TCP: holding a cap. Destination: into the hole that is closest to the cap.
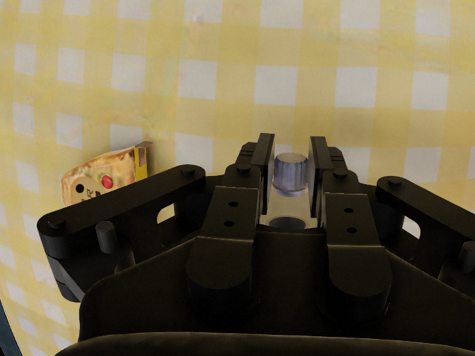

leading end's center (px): (289, 188)
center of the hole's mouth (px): (287, 224)
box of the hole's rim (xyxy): [268, 216, 305, 232]
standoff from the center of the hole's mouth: 1.94 cm
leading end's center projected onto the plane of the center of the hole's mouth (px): (288, 224)
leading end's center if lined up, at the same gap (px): (289, 188)
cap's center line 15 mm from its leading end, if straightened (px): (291, 158)
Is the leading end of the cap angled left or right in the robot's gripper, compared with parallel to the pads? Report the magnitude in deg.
0°
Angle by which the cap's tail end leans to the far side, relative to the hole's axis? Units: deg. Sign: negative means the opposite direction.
-6
